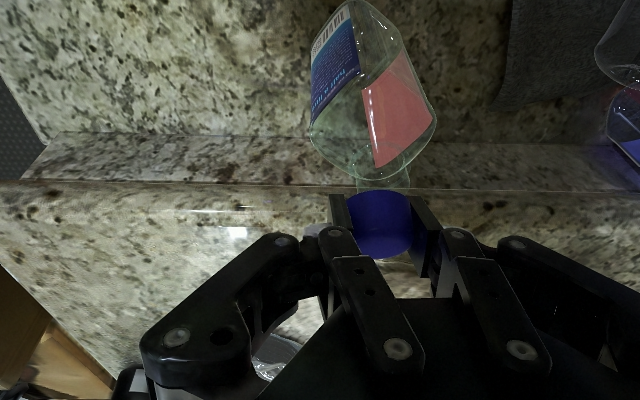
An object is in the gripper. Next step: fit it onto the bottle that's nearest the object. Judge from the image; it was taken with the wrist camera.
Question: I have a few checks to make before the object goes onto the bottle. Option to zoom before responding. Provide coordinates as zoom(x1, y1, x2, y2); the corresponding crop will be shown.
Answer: zoom(320, 130, 460, 270)
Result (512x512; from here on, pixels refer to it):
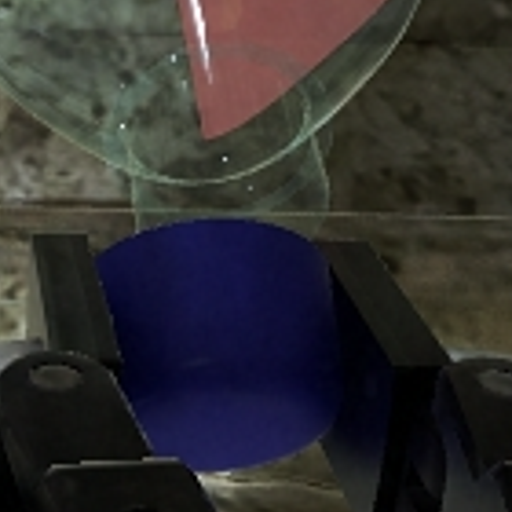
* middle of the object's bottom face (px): (201, 285)
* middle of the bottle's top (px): (232, 209)
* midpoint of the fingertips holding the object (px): (190, 304)
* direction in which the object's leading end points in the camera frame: [-0.01, -0.85, 0.53]
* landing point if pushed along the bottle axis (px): (190, 214)
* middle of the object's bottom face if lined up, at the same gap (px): (246, 280)

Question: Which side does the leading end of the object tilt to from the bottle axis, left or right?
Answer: right

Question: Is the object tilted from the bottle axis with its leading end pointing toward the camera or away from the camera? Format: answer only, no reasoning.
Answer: toward

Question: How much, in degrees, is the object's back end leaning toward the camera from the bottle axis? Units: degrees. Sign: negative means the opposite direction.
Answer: -12.3
